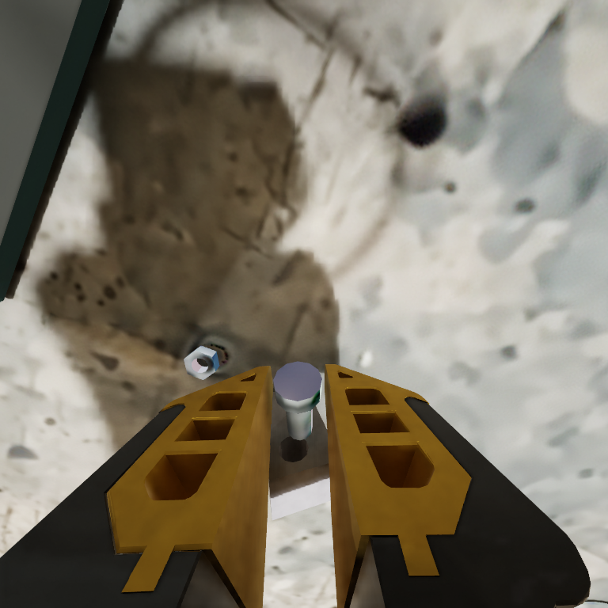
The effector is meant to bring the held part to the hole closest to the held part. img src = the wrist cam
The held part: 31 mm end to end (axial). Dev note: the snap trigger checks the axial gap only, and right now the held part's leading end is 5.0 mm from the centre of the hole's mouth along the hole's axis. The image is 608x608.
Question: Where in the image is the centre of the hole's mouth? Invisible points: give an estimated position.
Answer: (293, 448)
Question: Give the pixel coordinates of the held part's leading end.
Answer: (299, 427)
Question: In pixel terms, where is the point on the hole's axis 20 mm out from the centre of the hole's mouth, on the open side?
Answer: (291, 407)
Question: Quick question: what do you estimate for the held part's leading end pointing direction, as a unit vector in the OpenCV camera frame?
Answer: [0.02, 0.85, 0.52]
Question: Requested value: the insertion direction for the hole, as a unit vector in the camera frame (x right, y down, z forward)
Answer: [0.02, 0.97, 0.26]
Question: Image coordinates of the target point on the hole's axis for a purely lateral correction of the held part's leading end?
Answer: (293, 438)
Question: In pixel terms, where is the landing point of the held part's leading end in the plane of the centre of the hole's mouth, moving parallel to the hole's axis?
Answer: (300, 436)
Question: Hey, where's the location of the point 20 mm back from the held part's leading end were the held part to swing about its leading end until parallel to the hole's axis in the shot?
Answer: (298, 387)
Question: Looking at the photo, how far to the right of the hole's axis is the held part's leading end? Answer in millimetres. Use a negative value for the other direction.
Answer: 3.1
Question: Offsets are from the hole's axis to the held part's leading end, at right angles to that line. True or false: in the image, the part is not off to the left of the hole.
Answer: True
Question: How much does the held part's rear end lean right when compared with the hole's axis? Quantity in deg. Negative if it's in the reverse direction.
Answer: -1
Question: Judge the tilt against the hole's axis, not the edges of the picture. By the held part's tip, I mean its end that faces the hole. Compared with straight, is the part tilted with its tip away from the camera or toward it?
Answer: It's tilted with its tip away from the camera.
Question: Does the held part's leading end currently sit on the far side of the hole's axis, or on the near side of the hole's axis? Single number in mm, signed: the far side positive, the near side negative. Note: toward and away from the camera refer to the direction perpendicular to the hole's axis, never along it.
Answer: 5.5
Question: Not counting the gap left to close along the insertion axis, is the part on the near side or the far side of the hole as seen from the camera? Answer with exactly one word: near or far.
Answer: far
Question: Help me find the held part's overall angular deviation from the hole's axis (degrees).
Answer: 16
